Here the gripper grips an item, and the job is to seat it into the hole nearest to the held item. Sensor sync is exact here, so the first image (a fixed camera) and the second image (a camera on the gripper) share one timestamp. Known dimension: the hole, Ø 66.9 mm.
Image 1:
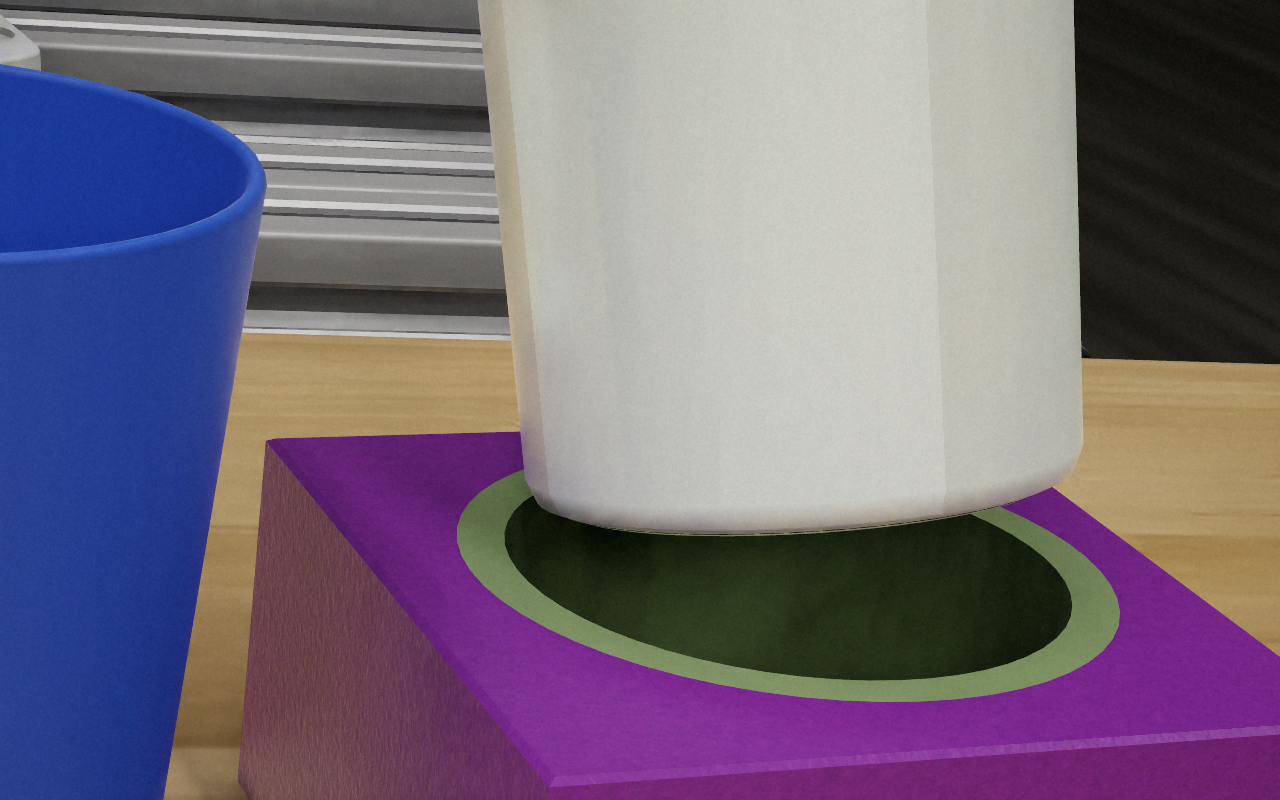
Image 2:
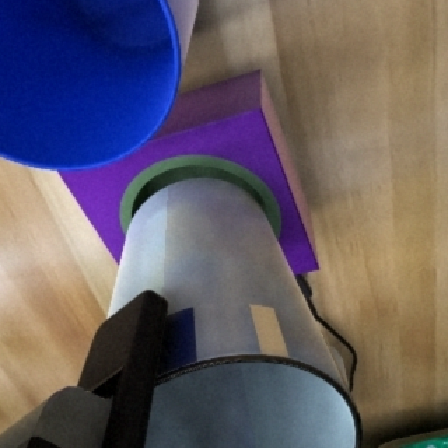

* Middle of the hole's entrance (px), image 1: [788, 563]
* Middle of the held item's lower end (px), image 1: [804, 490]
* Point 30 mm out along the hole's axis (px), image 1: [821, 320]
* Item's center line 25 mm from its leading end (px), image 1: [791, 278]
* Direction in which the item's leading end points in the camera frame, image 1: [0.07, 0.99, 0.13]
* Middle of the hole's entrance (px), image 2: [200, 223]
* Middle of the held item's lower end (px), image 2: [199, 238]
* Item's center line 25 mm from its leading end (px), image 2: [203, 273]
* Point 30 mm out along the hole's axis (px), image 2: [191, 272]
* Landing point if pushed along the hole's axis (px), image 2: [201, 224]
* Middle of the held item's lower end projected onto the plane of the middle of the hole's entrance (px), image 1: [794, 562]
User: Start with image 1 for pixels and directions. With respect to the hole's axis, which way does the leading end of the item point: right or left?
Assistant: Right
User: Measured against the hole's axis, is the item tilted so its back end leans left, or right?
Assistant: Left
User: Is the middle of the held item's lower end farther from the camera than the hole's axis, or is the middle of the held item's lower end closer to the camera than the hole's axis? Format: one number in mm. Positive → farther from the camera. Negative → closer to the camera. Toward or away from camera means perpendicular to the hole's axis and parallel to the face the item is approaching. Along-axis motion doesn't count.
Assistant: 0.5
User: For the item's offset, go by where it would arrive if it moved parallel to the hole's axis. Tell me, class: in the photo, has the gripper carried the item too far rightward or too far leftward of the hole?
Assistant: It has carried it too far rightward.
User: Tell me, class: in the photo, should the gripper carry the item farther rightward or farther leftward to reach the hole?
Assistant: It should carry it farther leftward.
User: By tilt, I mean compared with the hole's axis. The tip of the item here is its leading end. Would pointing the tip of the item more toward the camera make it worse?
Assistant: Yes
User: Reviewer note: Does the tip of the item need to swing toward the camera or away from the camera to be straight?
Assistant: The tip needs to swing 10° away from the camera.
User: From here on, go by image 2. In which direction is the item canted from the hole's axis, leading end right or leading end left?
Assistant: Left
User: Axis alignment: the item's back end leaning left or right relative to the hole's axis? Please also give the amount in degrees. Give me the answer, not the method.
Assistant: 10° right
